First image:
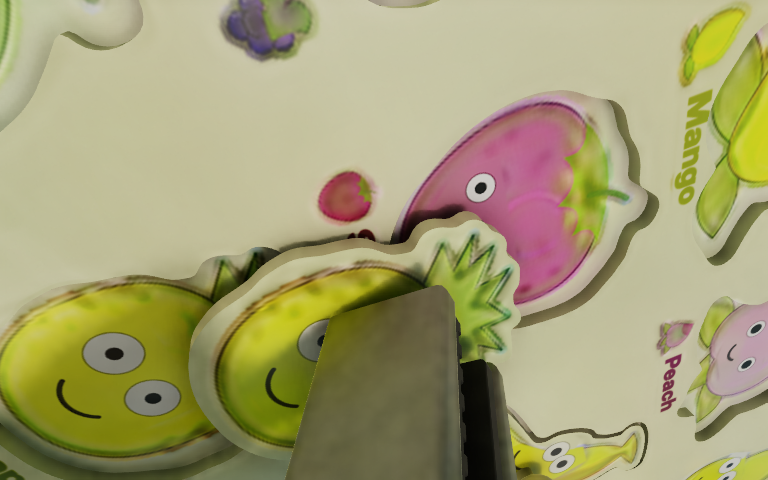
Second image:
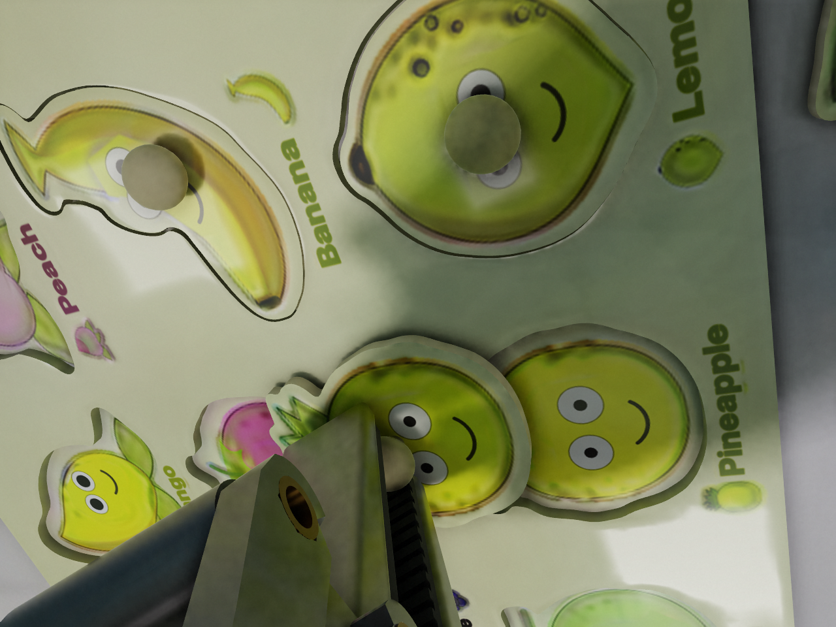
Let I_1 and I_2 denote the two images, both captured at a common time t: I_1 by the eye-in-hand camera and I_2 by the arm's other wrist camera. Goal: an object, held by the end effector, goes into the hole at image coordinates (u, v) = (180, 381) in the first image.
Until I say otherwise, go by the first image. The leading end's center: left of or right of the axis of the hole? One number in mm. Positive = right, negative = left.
34.4
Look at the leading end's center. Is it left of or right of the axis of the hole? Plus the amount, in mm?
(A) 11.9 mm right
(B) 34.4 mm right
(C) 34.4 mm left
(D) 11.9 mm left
B
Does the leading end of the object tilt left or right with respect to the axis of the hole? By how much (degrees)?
left, 2°
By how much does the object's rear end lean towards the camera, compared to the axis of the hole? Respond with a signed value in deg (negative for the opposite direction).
0
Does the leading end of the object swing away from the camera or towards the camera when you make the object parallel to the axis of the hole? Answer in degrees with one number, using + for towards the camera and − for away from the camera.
0
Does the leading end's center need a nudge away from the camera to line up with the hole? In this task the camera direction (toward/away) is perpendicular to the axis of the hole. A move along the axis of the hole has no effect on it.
yes
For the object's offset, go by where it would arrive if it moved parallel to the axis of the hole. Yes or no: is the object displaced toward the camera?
Yes
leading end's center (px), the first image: (367, 339)
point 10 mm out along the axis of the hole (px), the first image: (173, 426)
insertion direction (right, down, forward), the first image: [-0.25, -0.50, 0.83]
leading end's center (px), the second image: (395, 438)
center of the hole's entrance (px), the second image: (547, 435)
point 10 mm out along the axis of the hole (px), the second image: (547, 464)
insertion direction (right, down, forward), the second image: [0.21, -0.42, 0.88]
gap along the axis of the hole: 1.9 mm
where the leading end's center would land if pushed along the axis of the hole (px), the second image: (397, 433)
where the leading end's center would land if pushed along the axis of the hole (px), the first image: (365, 332)
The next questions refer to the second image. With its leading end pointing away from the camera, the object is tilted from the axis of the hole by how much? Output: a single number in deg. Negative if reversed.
-1
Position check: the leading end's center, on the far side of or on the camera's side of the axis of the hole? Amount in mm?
far side, 9.6 mm
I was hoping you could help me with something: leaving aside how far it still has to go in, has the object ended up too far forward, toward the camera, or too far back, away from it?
back
